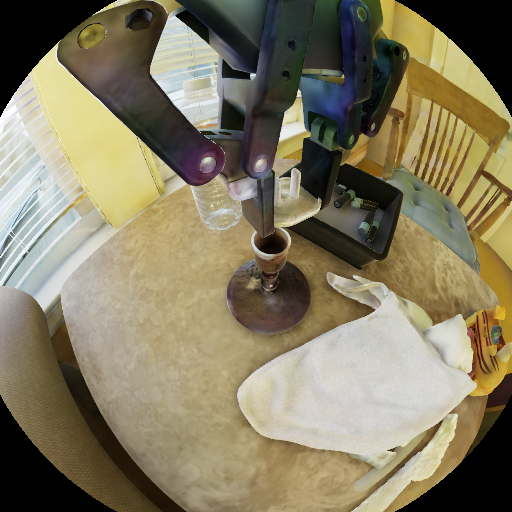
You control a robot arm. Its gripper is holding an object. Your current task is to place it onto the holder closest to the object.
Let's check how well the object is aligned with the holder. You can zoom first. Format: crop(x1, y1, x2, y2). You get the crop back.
crop(170, 160, 330, 320)
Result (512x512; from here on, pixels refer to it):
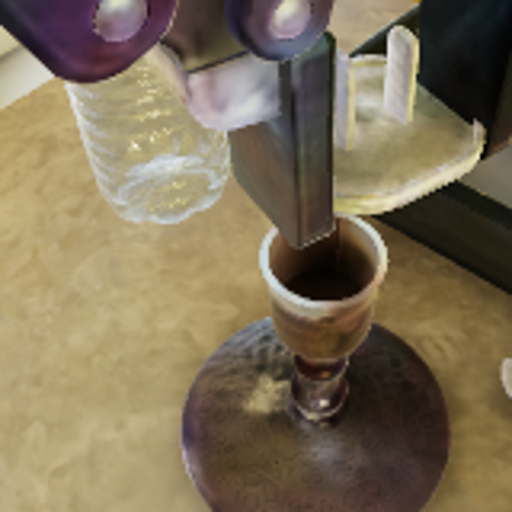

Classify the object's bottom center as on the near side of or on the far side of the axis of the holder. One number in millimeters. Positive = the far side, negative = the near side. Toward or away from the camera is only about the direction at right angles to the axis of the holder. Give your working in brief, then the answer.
Bottom at [368, 133], holder at [324, 255]
Gap along the axis ≈ 42.2 mm
Pushed straight on, it lands at [354, 280]
Its miss has a component of 22.0 px to the near side
Scale that way ≈ 3.45 px/mm
Offset = 22.0 / 3.45 = 6.4 mm
Final answer: -6.4

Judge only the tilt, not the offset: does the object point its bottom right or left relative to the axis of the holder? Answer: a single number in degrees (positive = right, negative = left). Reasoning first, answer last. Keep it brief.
Bottom at [368, 133]
10 mm back along its center line: [371, 87]
If it were straight, that would be at [372, 86]
The difference has a component of 1.1 px left
At about 6.11 px/mm, that's 1.1 / 6.11 = 0.2 mm
Its top leans asin(0.2 / 10) = 1° that way, so its bottom points right
Final answer: 1

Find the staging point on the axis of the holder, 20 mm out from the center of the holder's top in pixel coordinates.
[326, 193]

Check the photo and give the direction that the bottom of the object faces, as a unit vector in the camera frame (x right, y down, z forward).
[0.05, 0.56, 0.83]

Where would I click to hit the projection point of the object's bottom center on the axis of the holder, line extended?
[329, 108]
